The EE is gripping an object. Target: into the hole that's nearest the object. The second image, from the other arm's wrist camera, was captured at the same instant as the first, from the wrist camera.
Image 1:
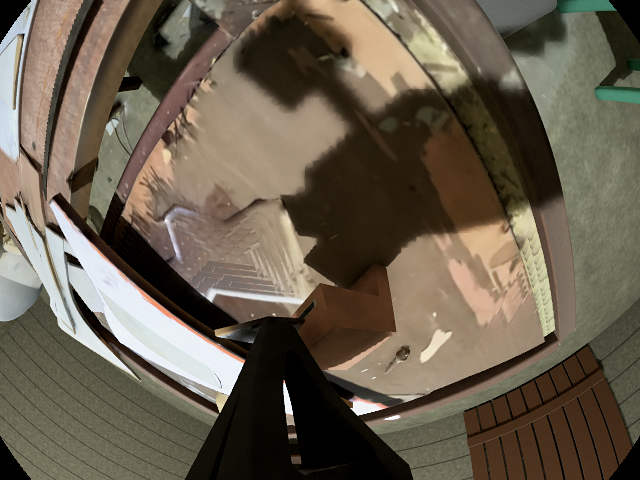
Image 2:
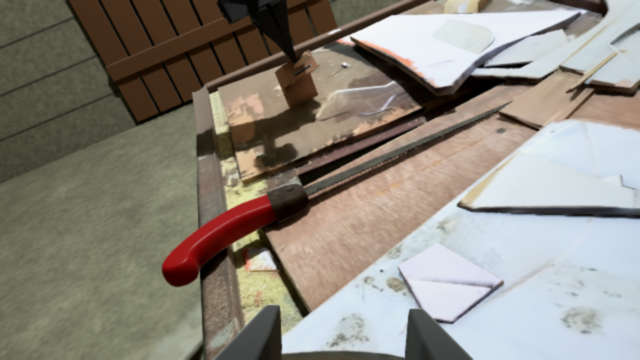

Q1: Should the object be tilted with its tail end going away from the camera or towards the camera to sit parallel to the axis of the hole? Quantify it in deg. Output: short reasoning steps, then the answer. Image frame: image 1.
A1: If it were straight, the object would be seen about 59° from end-on
It's seen about 55° from end-on
Its tail end leans 59 - 55 = 4° towards the camera, so its leading end points away from the camera
So: away, 4°

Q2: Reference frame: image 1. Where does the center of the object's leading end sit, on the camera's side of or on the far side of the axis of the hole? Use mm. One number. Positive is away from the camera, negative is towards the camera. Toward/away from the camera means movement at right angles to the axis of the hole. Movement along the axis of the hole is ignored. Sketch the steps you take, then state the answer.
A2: Image 1: leading end at (299, 329), hole at (300, 318)
Image 2: leading end at (299, 65), hole at (302, 70)
Let g be the gap along the axis, d the offset away from image 1's camera, and s the offset downward in image 1
s ≈ 5.4 mm
In image 1 it looks -0.3 mm out along the axis: 0.86 g + 0.51 d - 0.01 s = -0.3
In image 2 it looks -6.8 mm across the axis (down is positive): 0.65 d - 0.76 s = -6.8
Solving: g = 2.2 mm, d = -4.1 mm
So: -4.1

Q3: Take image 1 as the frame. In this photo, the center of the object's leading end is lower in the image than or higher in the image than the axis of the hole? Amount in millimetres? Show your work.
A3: Leading end at (299, 329), hole at (300, 318)
Gap along the axis ≈ 2.2 mm
Pushed straight in, it lands at (303, 330)
Its miss has a component of 10.9 px down in the image
Scale that way ≈ 2.02 px/mm
Offset = 10.9 / 2.02 = 5.4 mm
So: lower, 5.4 mm
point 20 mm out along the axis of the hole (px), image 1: (263, 312)
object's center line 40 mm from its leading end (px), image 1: (217, 334)
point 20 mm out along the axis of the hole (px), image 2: (306, 67)
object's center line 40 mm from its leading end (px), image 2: (306, 52)
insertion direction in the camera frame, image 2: [-0.30, 0.00, 0.96]
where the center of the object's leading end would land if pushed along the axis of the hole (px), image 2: (299, 65)
